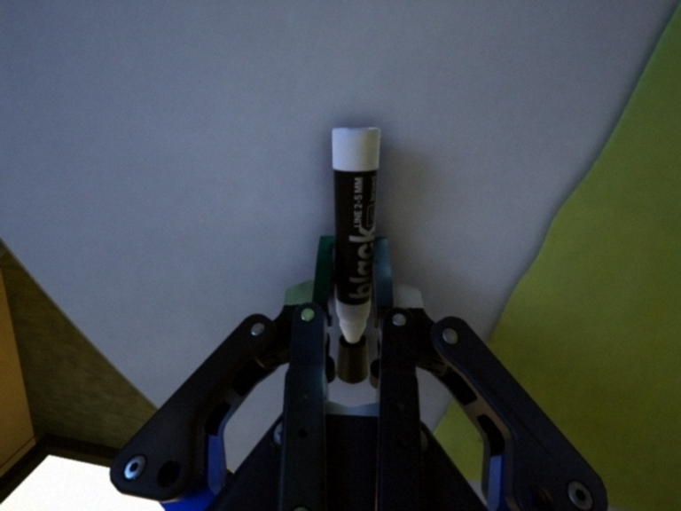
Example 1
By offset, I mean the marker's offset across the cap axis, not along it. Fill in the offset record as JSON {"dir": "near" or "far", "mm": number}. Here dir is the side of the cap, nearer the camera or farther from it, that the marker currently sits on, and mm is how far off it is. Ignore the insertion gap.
{"dir": "near", "mm": 1.6}
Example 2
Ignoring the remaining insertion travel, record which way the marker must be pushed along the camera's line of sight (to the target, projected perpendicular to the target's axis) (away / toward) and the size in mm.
Away, 1.6 mm
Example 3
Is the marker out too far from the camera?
No
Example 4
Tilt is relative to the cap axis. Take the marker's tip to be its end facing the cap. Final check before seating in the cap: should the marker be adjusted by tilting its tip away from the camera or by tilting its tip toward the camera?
It should be adjusted by tilting its tip 4° toward the camera.
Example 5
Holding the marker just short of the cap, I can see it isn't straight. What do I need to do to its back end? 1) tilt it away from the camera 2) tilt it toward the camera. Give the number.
1
